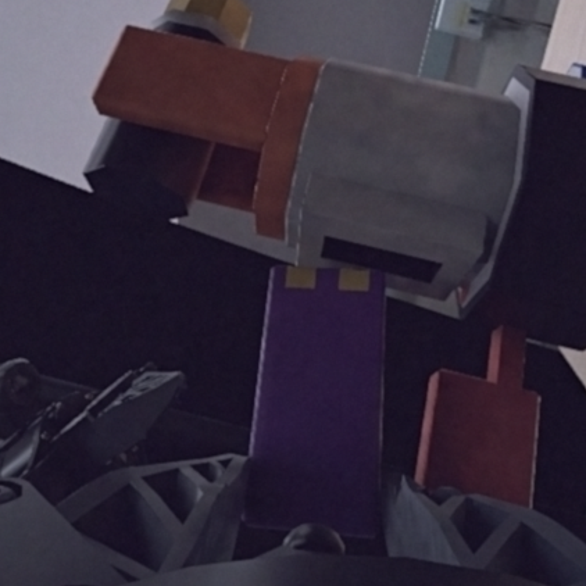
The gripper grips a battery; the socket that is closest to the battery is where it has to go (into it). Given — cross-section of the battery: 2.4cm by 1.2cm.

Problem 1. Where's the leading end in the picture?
(329, 276)

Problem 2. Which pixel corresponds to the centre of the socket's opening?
(379, 260)

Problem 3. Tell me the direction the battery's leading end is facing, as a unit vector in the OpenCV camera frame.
[0.08, -0.88, 0.47]

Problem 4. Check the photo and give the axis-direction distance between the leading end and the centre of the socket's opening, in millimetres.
5.2

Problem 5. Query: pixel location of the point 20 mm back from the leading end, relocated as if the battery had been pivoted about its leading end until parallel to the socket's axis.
(308, 368)

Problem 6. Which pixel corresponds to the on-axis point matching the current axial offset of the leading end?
(374, 283)

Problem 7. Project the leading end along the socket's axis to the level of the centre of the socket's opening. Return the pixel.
(335, 254)

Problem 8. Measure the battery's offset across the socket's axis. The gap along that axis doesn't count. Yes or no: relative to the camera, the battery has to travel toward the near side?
Yes

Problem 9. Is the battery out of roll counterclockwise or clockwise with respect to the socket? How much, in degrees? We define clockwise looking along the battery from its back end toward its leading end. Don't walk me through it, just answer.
8° counterclockwise

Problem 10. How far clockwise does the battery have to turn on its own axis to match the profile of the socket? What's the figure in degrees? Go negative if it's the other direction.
+8

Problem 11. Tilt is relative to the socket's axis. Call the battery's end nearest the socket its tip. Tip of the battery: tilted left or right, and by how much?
Left by 9°

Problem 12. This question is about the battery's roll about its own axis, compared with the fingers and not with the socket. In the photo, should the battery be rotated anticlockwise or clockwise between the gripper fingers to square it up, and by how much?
It should be rotated 8° clockwise between the fingers.

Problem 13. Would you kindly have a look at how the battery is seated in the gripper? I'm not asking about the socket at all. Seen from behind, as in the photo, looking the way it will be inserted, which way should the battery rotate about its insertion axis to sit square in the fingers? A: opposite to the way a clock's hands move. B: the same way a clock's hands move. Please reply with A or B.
B

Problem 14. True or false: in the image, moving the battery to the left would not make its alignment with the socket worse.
False
